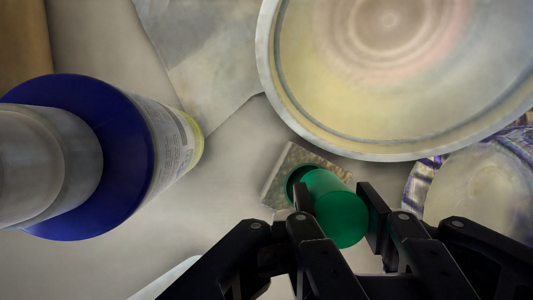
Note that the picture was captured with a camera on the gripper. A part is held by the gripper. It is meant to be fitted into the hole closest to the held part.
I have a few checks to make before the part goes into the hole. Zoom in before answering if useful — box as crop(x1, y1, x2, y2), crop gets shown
crop(270, 150, 400, 280)
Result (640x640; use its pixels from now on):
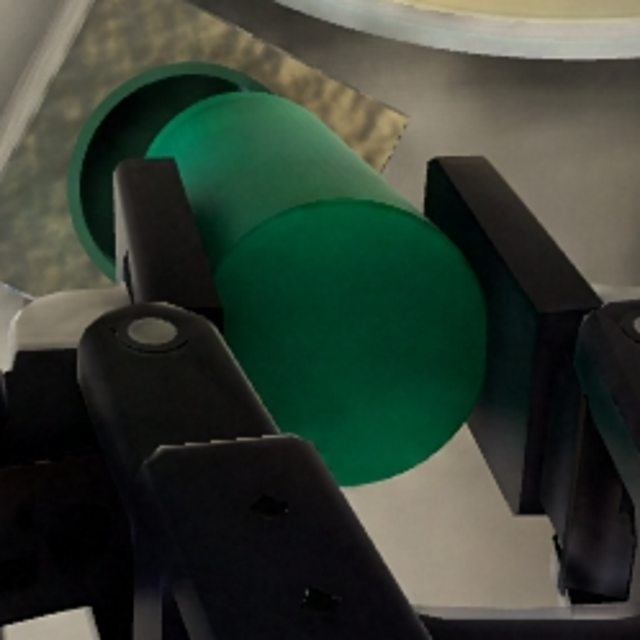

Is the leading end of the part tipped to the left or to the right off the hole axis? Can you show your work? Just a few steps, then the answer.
Leading end at [243, 195]
50 mm back along its center line: [323, 315]
If it were straight, that would be at [370, 286]
The difference has a component of 45.3 px to the left
At about 9.4 px/mm, that's 45.3 / 9.4 = 4.8 mm
Its rear end leans asin(4.8 / 50) = 6° that way, so its leading end points to the right
Answer: right

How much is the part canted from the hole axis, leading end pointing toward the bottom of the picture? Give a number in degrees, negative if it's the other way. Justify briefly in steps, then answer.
Leading end at [243, 195]
50 mm back along its center line: [323, 315]
If it were straight, that would be at [370, 286]
The difference has a component of 28.8 px toward the bottom of the picture
At about 9.48 px/mm, that's 28.8 / 9.48 = 3.0 mm
Its rear end leans asin(3.0 / 50) = 3° that way, so its leading end points toward the top of the picture
Answer: -3

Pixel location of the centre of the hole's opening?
[190, 185]

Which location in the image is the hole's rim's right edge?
[299, 183]

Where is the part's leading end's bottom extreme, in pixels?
[241, 299]

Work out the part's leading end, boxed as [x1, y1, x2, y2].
[136, 90, 350, 299]

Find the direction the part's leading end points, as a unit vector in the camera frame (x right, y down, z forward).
[0.01, -0.12, 0.99]

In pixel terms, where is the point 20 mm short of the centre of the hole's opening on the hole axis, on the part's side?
[226, 213]

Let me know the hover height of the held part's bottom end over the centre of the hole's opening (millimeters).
5.3 mm

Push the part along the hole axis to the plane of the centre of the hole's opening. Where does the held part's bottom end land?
[233, 188]
